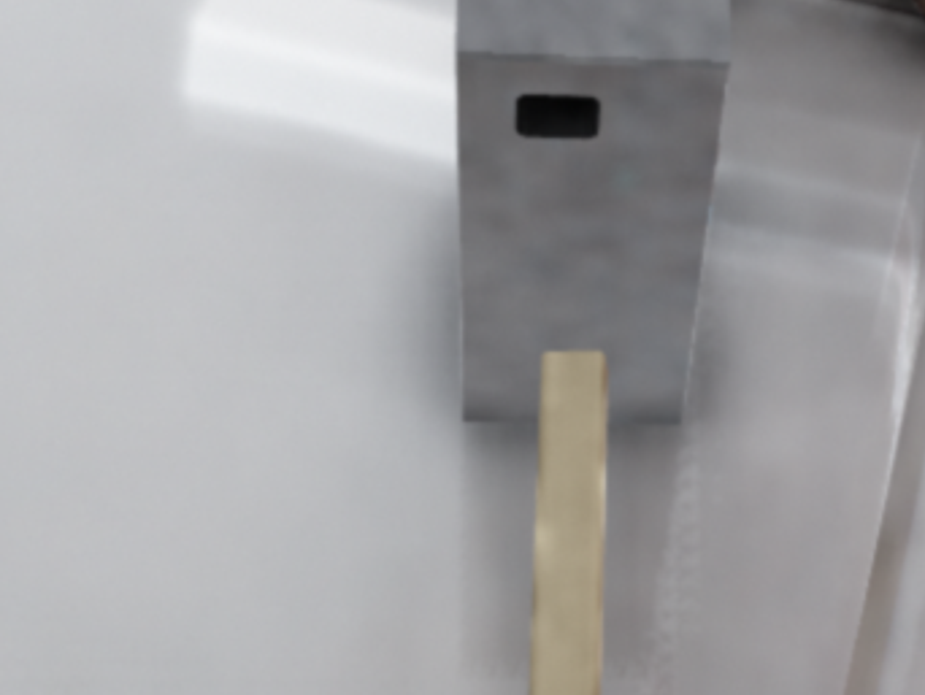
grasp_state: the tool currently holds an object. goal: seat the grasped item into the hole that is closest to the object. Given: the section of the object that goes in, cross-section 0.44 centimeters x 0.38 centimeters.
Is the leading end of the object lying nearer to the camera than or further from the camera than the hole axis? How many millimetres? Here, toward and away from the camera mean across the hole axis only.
further, 4 mm

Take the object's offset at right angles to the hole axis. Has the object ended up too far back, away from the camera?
Yes

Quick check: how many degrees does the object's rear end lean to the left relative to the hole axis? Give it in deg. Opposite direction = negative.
1.3

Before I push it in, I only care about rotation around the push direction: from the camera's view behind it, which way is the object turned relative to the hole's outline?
Counterclockwise

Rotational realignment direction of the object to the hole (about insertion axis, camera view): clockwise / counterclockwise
clockwise

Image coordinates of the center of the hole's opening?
(557, 116)

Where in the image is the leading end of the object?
(574, 365)

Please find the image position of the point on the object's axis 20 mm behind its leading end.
(567, 623)

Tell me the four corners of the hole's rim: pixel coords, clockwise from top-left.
(515, 93), (601, 96), (598, 139), (515, 136)

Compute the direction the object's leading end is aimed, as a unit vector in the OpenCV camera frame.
[-0.04, -0.87, 0.49]

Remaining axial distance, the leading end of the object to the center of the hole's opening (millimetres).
18 mm

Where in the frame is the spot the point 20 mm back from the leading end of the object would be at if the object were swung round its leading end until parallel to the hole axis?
(574, 626)

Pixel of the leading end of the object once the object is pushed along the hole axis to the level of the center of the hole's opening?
(575, 152)
